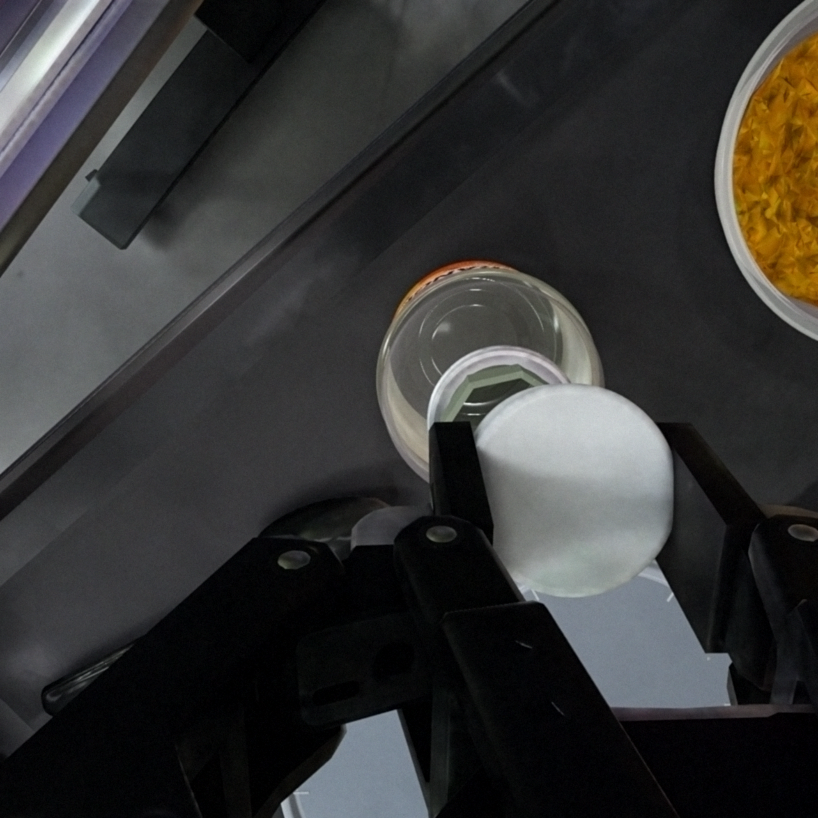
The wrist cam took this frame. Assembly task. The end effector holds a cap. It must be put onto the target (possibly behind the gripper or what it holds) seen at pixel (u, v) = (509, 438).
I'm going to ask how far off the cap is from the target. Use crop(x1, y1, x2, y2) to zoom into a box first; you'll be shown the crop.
crop(320, 230, 720, 630)
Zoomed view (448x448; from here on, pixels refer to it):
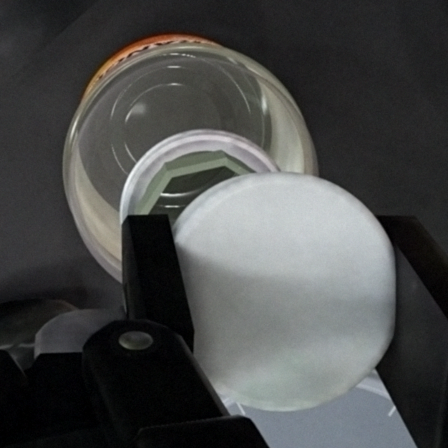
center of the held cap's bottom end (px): [267, 284]
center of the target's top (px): [211, 233]
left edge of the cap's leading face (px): [155, 284]
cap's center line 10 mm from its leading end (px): [279, 288]
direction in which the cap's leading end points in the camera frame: [-0.01, 0.02, 1.00]
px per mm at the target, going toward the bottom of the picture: 5.2
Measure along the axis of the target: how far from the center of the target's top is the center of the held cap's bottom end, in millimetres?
Hard to tell when looking along the axis: probably 21 to 42 mm. A look from the side would settle it.
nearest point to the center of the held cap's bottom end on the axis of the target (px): [233, 287]
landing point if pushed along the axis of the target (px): [239, 230]
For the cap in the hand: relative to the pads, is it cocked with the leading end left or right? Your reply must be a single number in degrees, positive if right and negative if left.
1
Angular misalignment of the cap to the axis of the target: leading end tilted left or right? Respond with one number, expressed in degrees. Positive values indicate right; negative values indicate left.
-1
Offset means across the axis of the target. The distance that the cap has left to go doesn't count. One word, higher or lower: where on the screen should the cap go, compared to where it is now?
lower
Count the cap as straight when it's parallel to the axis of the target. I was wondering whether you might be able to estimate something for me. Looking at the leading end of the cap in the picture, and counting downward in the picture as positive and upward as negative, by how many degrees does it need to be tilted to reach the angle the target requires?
-12°
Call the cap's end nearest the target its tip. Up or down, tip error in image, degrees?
Down 12°
